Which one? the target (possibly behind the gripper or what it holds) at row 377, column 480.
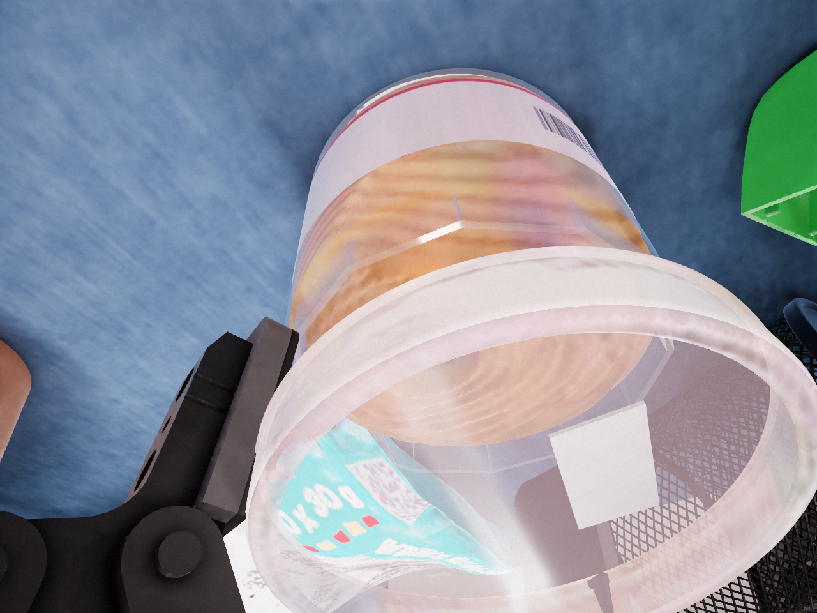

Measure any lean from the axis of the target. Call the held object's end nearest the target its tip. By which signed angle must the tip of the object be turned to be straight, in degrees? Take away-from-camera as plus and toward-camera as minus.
-7°

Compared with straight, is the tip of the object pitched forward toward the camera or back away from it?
The tip is pitched back away from the camera.

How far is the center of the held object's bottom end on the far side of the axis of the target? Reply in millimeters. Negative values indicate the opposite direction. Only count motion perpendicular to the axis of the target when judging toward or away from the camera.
-4.1

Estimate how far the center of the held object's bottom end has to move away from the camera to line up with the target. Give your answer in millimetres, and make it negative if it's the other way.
4.1

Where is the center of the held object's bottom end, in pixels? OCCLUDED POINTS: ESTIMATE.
[517, 472]

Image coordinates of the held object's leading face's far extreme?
[540, 593]

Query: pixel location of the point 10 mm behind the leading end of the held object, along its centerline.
[533, 526]

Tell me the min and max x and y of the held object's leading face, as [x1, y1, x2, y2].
[255, 247, 778, 601]

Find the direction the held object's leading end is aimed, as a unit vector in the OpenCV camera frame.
[-0.08, -0.57, 0.82]

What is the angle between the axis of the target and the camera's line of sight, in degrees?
51

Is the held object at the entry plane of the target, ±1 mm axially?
No

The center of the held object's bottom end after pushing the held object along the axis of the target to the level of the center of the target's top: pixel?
[493, 361]
